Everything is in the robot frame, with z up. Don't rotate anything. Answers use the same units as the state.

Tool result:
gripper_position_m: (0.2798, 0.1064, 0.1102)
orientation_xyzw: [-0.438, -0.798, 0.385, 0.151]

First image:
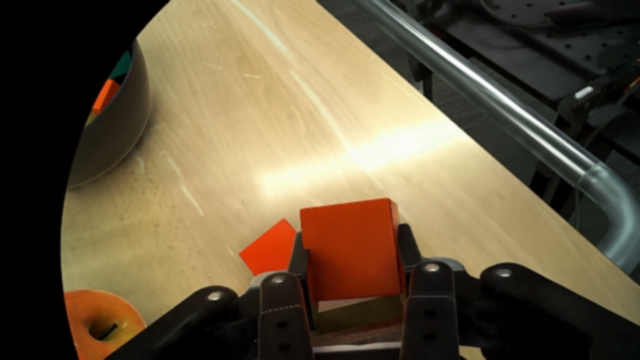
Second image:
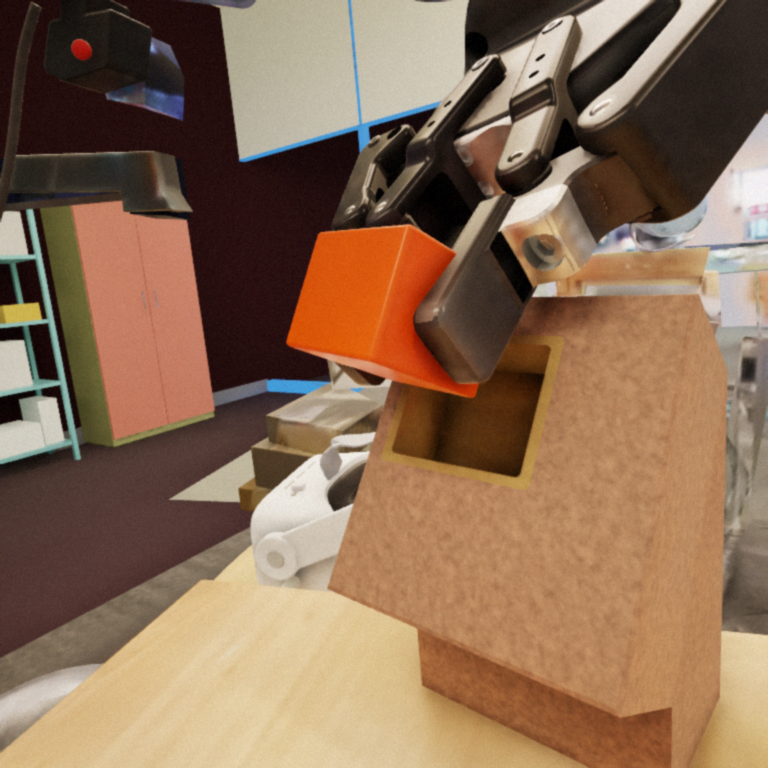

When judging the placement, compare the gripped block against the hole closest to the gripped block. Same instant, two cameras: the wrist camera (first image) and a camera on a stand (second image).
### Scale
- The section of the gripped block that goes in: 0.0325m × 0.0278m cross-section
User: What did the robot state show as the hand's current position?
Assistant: (0.2798, 0.1064, 0.1102)
